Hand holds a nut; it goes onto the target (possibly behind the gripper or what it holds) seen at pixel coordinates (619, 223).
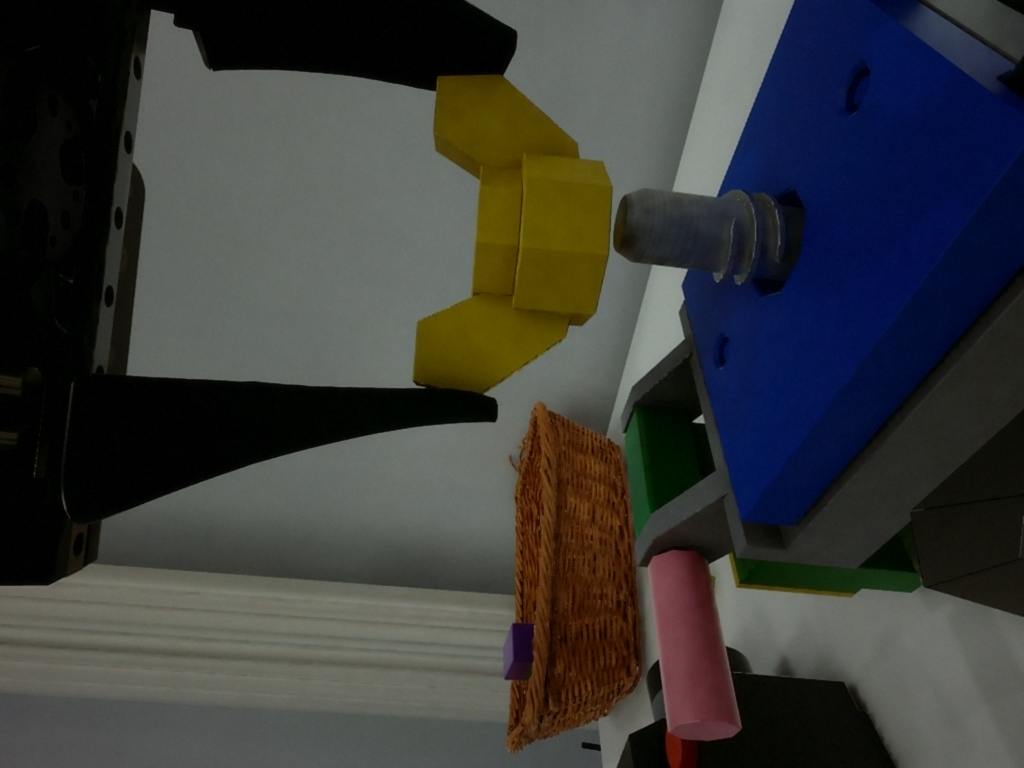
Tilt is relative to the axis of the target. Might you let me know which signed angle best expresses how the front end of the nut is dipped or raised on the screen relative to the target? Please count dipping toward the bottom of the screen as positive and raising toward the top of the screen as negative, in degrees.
-2°

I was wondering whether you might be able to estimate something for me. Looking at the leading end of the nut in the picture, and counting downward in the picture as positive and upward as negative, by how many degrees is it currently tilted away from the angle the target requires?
-2°

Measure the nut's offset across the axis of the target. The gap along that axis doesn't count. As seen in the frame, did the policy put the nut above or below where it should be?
Below

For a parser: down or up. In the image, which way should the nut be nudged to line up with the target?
up

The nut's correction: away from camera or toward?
Toward the camera.

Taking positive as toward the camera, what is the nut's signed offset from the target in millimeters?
-3 mm
